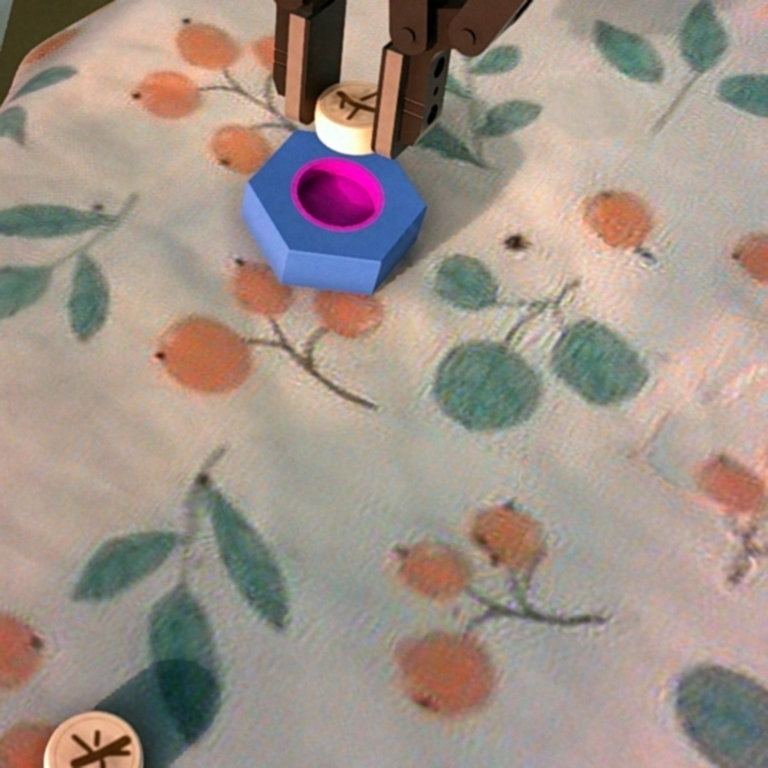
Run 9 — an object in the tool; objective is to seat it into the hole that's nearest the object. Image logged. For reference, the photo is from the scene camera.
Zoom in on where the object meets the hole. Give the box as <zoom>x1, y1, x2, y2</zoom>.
<zoom>180, 50, 420, 290</zoom>
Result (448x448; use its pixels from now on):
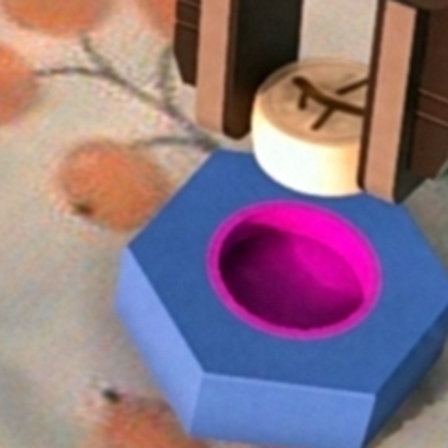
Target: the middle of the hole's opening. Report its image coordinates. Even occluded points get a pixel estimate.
(294, 268)
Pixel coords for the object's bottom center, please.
(328, 150)
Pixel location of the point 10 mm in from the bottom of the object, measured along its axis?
(330, 101)
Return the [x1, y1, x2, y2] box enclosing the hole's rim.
[218, 209, 370, 329]
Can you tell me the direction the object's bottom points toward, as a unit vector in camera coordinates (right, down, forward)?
[-0.05, 0.68, 0.73]
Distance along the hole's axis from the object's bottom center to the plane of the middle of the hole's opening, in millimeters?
26.8 mm
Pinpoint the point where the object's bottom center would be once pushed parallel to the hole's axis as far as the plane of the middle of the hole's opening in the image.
(302, 254)
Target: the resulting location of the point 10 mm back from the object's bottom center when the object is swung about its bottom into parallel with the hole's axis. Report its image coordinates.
(338, 109)
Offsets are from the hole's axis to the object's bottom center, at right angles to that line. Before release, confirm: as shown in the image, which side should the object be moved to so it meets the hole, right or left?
Left
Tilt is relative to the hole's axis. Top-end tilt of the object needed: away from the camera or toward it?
The top end needs tilting 9° toward the camera.
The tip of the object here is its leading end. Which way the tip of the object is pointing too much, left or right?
It points too much to the right.
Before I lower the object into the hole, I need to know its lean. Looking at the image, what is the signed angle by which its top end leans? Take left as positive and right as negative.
9°
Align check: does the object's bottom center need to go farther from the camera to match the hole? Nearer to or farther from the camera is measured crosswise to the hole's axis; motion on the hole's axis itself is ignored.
No
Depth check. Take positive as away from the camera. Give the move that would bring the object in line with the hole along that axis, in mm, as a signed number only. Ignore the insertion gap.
-3.5
